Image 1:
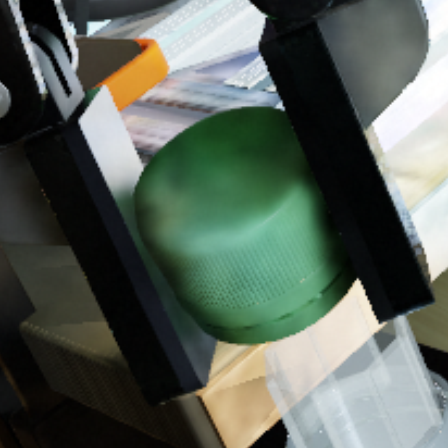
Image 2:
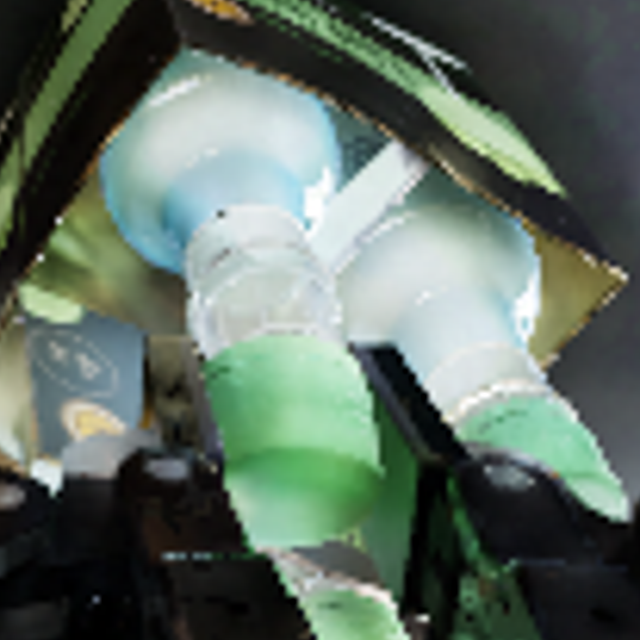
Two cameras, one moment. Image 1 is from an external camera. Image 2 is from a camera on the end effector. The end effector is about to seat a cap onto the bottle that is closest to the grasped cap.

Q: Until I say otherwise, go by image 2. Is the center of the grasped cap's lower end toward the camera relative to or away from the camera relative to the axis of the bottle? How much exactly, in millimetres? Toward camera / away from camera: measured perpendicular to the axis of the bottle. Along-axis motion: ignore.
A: toward, 6.2 mm
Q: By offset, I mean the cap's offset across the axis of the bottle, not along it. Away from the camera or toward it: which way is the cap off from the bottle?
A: toward
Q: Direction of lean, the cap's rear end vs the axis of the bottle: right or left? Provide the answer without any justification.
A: left
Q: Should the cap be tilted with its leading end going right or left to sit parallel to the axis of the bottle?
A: left
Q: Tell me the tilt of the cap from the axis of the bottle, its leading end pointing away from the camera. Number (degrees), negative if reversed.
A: -12
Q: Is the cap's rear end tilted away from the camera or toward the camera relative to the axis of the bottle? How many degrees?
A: away, 12°
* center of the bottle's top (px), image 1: (334, 343)
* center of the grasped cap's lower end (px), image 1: (276, 270)
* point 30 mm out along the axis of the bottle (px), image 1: (250, 151)
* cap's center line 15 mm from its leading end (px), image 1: (230, 192)
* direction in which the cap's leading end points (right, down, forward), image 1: [0.35, 0.68, 0.64]
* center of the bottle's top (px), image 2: (283, 374)
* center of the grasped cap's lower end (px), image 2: (275, 390)
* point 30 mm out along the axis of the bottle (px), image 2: (327, 515)
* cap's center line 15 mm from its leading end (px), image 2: (287, 478)
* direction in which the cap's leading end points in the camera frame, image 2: [0.00, -0.70, 0.72]
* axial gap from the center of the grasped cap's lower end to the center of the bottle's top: 10.3 mm
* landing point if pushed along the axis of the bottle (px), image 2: (262, 347)
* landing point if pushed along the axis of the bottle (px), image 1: (303, 332)
